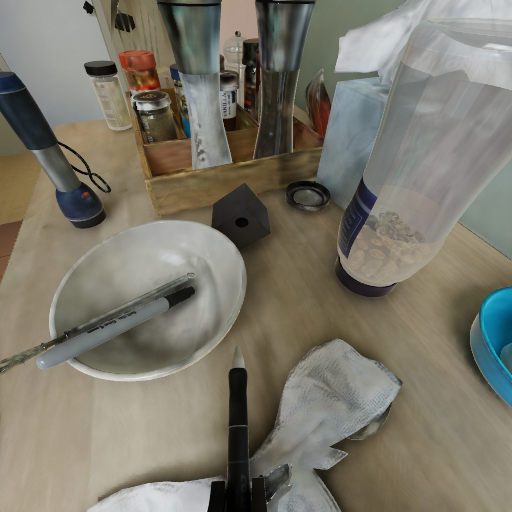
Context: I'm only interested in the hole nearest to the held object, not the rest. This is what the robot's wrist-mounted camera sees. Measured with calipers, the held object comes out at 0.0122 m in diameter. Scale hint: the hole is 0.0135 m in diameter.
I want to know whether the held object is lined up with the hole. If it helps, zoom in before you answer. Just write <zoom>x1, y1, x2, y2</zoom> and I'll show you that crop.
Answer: <zoom>120, 170, 430, 480</zoom>
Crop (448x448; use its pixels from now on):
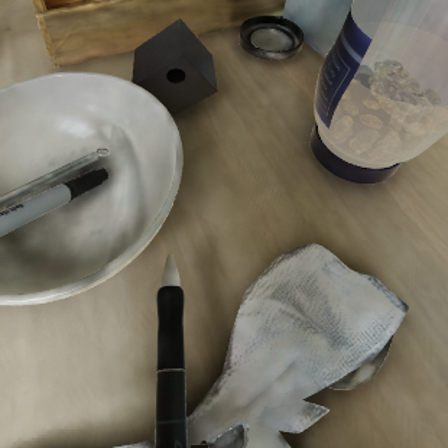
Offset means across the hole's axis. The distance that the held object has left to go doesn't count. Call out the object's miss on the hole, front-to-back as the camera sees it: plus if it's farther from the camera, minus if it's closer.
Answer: +2.6 mm
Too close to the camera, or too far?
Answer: Too far.
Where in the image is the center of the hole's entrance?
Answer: (176, 76)
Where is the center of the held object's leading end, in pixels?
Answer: (170, 255)
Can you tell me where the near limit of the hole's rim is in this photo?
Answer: (176, 68)
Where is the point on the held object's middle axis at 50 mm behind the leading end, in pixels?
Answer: (170, 386)
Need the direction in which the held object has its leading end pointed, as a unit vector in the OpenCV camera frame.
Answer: [-0.05, -0.75, 0.66]
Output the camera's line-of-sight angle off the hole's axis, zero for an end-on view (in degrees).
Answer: 41°
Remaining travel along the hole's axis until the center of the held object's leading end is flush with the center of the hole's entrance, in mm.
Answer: 125.4 mm
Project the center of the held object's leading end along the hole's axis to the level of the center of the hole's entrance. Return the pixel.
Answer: (168, 78)
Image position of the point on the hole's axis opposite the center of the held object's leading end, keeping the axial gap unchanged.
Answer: (182, 252)
